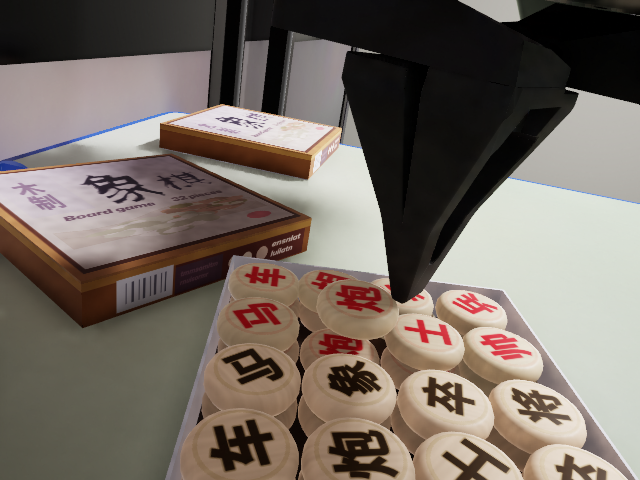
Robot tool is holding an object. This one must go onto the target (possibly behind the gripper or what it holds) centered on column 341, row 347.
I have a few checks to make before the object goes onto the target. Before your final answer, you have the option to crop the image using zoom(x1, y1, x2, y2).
zoom(280, 250, 430, 400)
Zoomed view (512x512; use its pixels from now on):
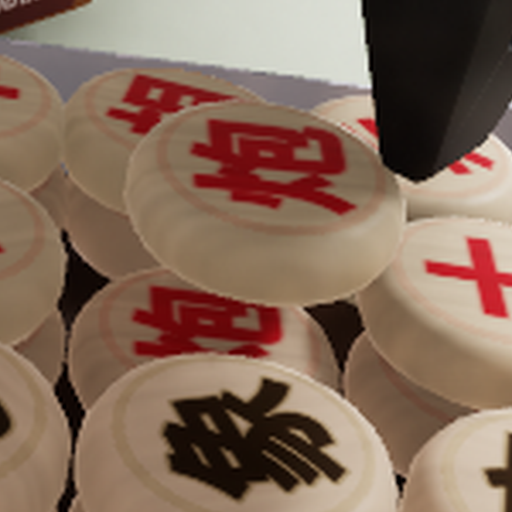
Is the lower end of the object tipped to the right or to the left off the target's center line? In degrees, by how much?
0.9° right
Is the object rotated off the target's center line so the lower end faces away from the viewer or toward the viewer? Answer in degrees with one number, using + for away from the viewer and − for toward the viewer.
4.2
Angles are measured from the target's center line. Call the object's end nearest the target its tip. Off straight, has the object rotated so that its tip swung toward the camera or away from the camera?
Away from the camera
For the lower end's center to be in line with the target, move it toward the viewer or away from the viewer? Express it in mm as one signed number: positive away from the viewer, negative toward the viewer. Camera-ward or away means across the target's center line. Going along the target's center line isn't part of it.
-3.0
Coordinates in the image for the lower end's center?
(258, 233)
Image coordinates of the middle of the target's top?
(210, 331)
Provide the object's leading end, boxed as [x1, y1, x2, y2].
[128, 159, 387, 316]
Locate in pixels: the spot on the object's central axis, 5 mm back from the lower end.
(266, 190)
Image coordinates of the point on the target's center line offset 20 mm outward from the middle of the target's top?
(246, 153)
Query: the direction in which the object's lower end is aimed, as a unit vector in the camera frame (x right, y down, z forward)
[-0.12, 0.88, 0.46]
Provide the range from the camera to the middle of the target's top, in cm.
17.6 cm
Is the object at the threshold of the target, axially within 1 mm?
No
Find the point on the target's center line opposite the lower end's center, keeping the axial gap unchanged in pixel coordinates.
(228, 243)
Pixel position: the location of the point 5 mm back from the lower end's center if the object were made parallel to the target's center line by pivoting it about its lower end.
(267, 188)
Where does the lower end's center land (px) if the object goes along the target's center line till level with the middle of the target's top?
(239, 320)
